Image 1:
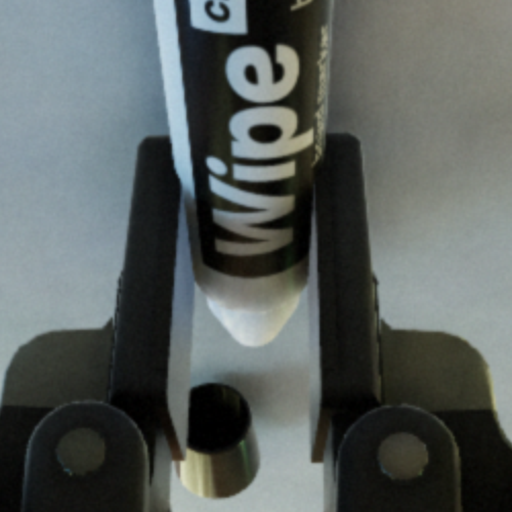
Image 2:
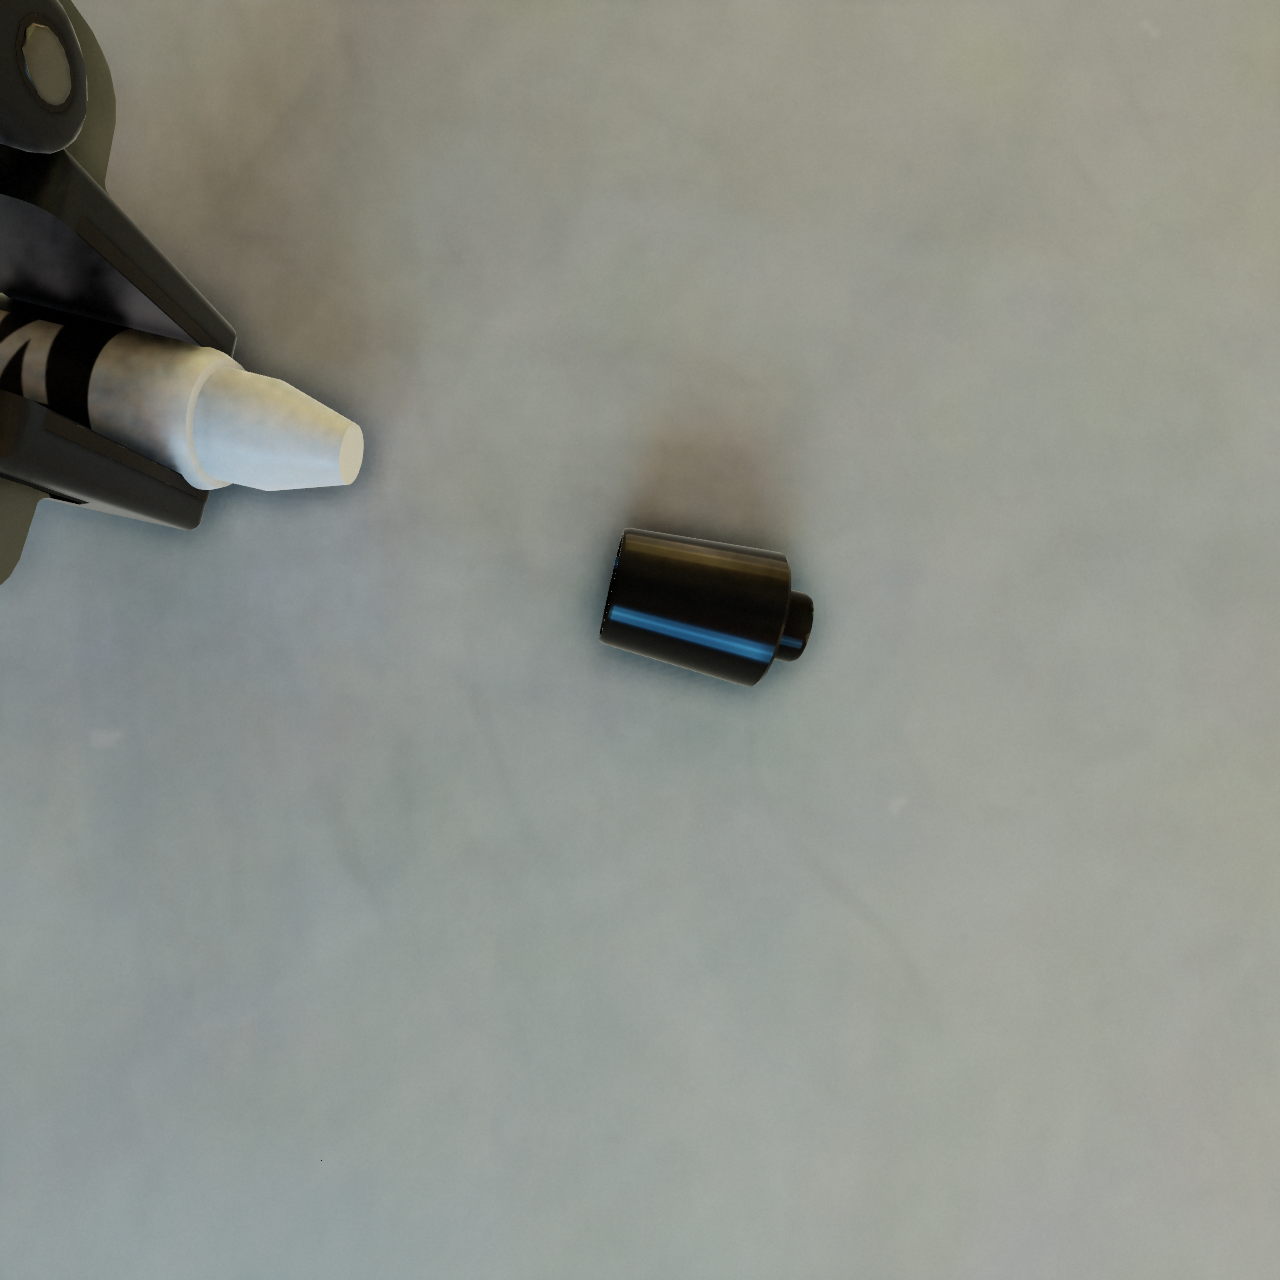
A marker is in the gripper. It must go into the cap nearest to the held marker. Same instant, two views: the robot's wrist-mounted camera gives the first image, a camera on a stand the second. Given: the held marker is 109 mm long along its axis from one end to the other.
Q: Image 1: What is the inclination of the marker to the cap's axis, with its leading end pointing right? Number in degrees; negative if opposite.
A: 0

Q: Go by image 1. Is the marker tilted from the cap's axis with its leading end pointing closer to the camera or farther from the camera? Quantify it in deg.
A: 0 deg
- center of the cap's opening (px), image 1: (211, 417)
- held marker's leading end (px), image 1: (254, 325)
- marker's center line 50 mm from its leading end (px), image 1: (247, 92)
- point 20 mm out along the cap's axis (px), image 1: (205, 369)
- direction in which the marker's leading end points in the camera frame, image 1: [0.04, 0.66, 0.75]
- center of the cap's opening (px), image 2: (611, 584)
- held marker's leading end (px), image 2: (351, 454)
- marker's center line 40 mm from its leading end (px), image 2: (33, 379)
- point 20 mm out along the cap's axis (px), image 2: (469, 552)
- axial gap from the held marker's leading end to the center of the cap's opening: 37.5 mm
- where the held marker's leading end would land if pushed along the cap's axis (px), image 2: (626, 520)
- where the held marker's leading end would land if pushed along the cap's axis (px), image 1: (255, 424)

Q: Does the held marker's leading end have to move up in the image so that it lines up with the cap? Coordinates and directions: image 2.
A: no
